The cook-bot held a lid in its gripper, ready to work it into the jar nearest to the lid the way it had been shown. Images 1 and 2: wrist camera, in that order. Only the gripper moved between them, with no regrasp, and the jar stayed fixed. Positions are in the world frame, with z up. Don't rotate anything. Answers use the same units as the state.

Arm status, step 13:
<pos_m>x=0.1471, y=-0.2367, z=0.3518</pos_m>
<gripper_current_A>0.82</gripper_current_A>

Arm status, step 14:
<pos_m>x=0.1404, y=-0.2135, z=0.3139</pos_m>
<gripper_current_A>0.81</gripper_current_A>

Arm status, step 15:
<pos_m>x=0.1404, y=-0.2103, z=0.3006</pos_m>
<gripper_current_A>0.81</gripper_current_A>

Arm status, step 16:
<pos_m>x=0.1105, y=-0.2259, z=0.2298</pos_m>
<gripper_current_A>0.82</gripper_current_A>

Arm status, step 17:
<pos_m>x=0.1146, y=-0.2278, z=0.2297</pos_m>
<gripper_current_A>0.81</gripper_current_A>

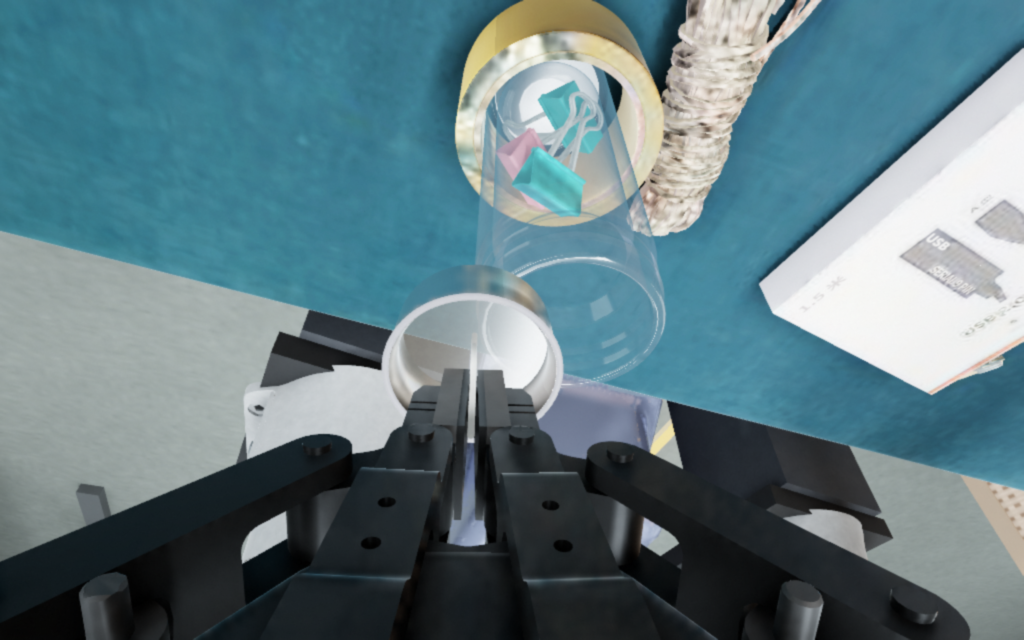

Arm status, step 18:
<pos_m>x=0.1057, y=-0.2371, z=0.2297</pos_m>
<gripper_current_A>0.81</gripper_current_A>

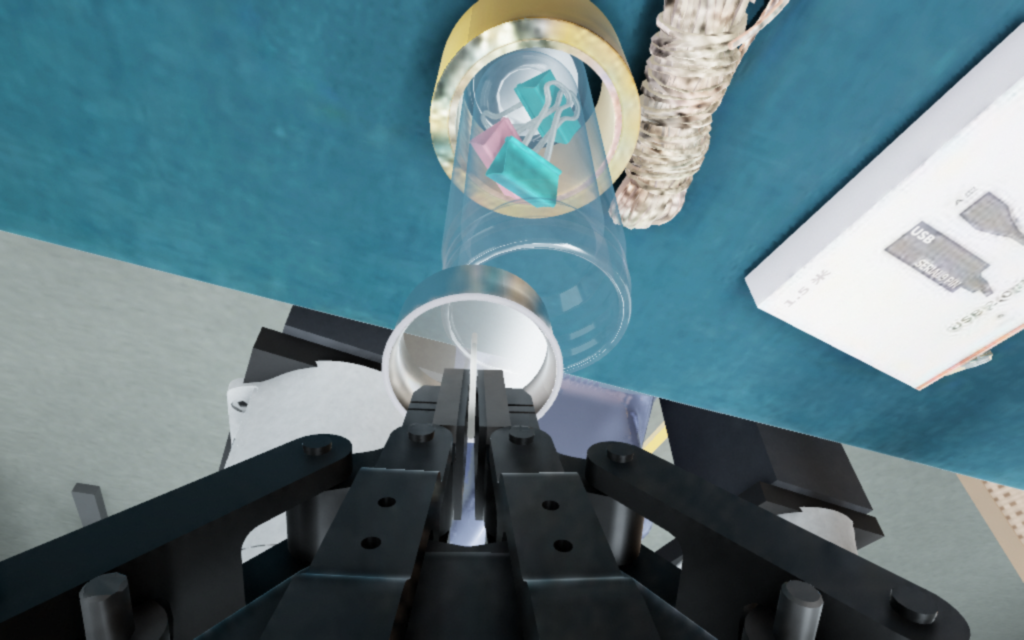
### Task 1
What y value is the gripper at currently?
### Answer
-0.2371 m

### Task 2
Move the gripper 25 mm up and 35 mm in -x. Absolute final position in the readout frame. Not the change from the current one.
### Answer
x=0.0707, y=-0.2371, z=0.2547

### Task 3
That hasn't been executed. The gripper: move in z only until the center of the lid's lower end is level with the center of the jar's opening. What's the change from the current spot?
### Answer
x=0.0000, y=0.0000, z=-0.0082

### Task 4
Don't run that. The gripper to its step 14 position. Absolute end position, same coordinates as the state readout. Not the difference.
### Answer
x=0.1404, y=-0.2135, z=0.3139
